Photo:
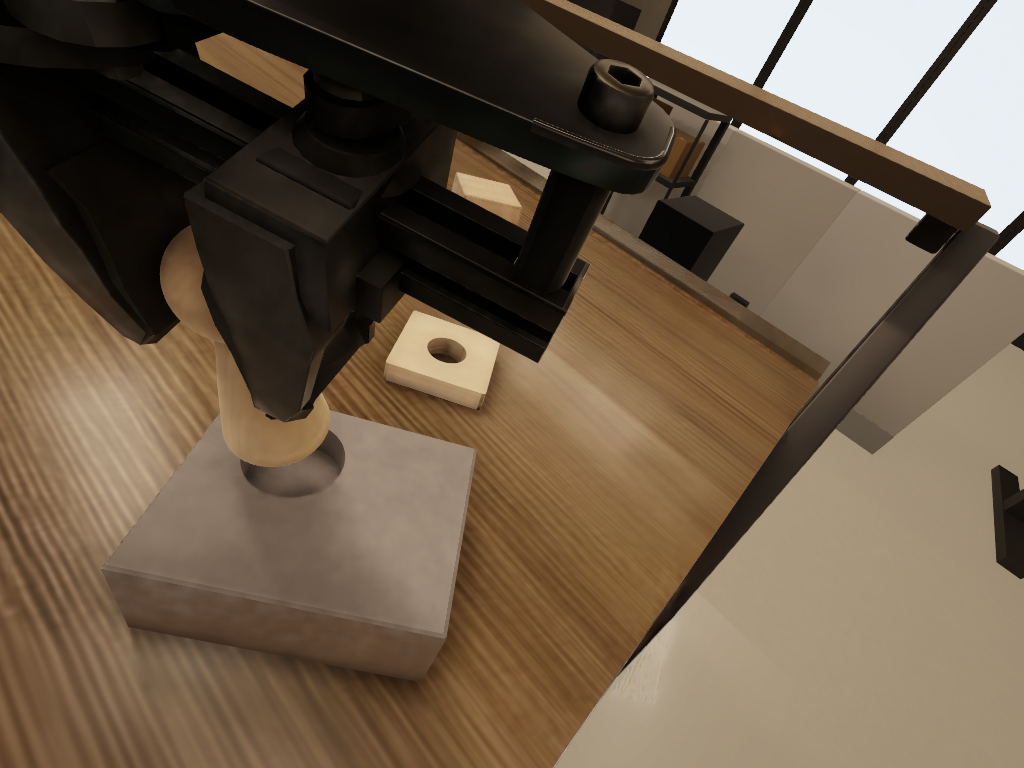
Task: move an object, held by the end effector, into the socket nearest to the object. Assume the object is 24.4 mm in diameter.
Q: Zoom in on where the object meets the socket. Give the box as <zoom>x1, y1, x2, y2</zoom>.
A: <zoom>110, 330, 390, 610</zoom>
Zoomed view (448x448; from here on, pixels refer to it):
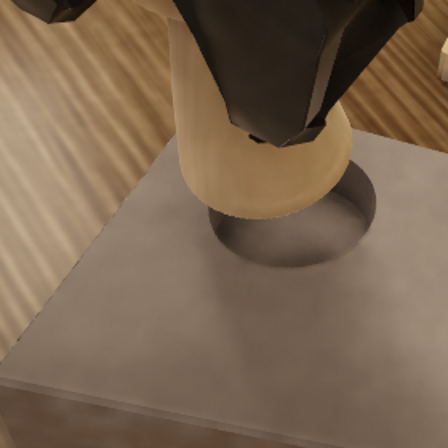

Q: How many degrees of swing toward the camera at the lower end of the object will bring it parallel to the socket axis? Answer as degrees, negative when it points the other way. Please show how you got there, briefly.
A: If it were straight, the object would be seen about 42° from end-on
It's seen about 28° from end-on
Its top leans 42 - 28 = 14° toward the camera, so its lower end points away from the camera
Final answer: 14

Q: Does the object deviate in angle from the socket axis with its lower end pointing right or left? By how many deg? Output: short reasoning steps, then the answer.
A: Lower end at [269, 146]
10 mm back along its center line: [259, 114]
If it were straight, that would be at [269, 101]
The difference has a component of 9.3 px left
At about 7.6 px/mm, that's 9.3 / 7.6 = 1.2 mm
Its top leans asin(1.2 / 10) = 7° that way, so its lower end points right
Final answer: right, 7°

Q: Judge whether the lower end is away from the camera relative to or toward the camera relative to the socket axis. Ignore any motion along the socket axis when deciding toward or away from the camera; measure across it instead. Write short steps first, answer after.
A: Lower end at [269, 146], socket at [295, 202]
Gap along the axis ≈ 16.6 mm
Pushed straight in, it lands at [268, 211]
Its miss has a component of 8.1 px toward the camera
Scale that way ≈ 4.69 px/mm
Offset = 8.1 / 4.69 = 1.7 mm
Final answer: toward
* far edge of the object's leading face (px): [269, 79]
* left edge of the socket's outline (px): [208, 205]
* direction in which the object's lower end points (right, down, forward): [-0.26, 0.52, 0.81]
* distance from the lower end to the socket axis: 4.5 mm
